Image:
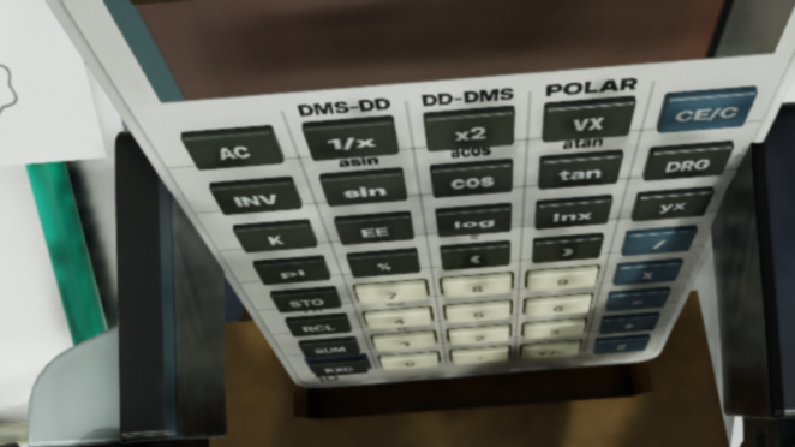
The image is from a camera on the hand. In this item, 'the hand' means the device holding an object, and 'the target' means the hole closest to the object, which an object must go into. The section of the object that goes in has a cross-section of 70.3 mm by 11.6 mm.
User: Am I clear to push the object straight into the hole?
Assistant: No. Tilt the object's rear end 4.6 degrees further from the camera, pivoting on its leading end. Then push it straight in.
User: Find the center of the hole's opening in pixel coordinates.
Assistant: (471, 373)
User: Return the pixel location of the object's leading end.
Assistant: (476, 350)
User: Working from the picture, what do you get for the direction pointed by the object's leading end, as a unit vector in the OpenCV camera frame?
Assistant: [0.03, 0.35, 0.94]
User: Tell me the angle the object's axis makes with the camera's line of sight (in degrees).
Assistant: 20.1 degrees
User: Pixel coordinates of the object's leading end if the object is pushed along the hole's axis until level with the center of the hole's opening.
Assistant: (475, 374)
